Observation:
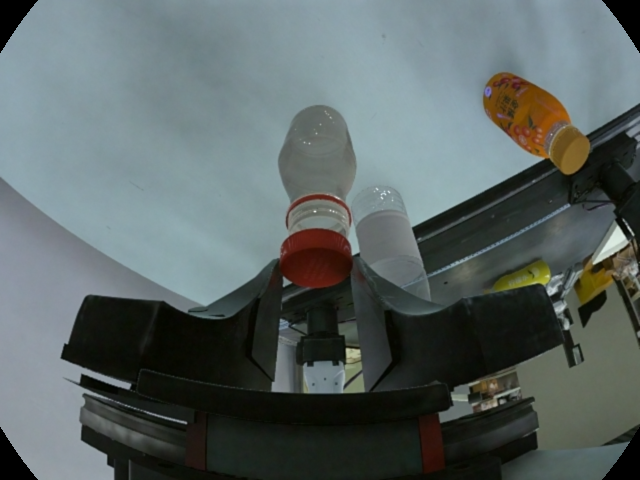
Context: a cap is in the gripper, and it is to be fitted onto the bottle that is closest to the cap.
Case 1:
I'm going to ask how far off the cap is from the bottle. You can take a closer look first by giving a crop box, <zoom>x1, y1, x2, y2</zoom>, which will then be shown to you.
<zoom>270, 190, 380, 300</zoom>
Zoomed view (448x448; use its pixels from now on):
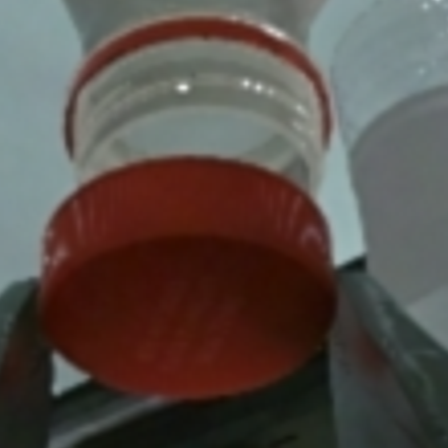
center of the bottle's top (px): (200, 191)
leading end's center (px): (187, 255)
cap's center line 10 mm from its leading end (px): (188, 314)
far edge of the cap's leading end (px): (190, 335)
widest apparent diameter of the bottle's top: 241 px
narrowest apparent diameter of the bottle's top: 157 px
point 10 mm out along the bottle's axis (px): (202, 247)
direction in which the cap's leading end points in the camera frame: [-0.03, -0.76, 0.65]
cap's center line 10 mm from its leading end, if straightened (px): (188, 315)
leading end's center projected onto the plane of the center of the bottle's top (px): (185, 201)
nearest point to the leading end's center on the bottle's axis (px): (202, 244)
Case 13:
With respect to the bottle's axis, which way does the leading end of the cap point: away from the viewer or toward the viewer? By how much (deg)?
away, 1 degree
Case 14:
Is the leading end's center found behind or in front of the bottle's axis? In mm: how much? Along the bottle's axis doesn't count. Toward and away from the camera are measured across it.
behind, 2.2 mm
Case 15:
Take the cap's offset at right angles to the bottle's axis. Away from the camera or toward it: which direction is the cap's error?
Away from the camera.
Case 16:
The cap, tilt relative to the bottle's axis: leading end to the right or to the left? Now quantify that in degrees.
0 degrees
